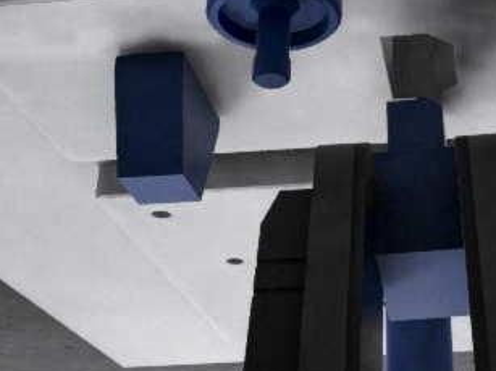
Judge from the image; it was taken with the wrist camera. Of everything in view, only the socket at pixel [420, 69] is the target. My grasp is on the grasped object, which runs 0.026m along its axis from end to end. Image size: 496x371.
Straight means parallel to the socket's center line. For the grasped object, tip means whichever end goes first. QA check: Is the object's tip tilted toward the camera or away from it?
The tip is tilted 8° away from the camera.
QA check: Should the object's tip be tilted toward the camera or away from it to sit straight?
The tip should be tilted 8° toward the camera.
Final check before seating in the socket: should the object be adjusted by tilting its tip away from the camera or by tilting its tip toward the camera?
It should be adjusted by tilting its tip 8° toward the camera.
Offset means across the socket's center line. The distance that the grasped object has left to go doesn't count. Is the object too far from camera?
Yes
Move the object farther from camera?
No
